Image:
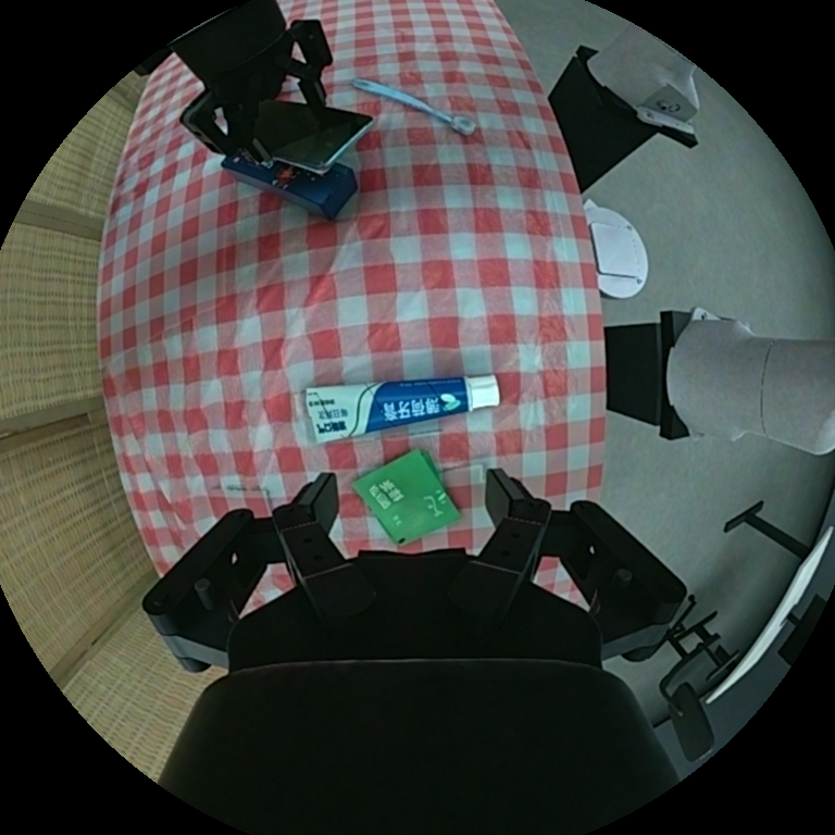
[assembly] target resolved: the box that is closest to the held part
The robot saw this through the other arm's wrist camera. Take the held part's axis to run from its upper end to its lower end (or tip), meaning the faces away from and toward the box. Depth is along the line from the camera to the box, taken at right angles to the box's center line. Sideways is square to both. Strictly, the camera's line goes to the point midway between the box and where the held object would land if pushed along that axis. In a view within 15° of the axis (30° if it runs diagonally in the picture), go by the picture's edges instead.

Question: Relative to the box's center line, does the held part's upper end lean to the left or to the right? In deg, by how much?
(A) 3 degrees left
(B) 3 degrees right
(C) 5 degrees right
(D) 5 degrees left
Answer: A
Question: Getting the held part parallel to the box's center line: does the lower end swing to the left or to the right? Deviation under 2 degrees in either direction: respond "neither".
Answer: Left
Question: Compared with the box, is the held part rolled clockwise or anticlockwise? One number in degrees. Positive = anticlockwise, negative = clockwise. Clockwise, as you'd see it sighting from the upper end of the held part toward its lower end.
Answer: -1
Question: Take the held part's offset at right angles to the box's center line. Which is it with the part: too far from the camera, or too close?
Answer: Too far from the camera, 9.3 mm.
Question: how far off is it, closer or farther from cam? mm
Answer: farther, 9.3 mm
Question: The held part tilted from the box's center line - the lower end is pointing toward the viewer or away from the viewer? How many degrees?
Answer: 7 degrees toward
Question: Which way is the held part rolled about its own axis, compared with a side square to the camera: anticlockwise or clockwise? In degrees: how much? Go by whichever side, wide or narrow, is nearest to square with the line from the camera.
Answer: 27 degrees anticlockwise
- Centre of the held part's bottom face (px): (291, 130)
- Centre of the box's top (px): (278, 162)
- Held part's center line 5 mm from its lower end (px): (289, 127)
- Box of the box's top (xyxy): [218, 132, 352, 205]
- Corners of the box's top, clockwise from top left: (245, 132), (352, 168), (321, 205), (218, 164)
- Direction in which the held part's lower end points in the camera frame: [0.08, -0.11, 0.99]
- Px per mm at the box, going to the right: 1.0
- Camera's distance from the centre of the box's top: 37.1 cm
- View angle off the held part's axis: 54 degrees
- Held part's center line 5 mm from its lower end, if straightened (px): (289, 128)
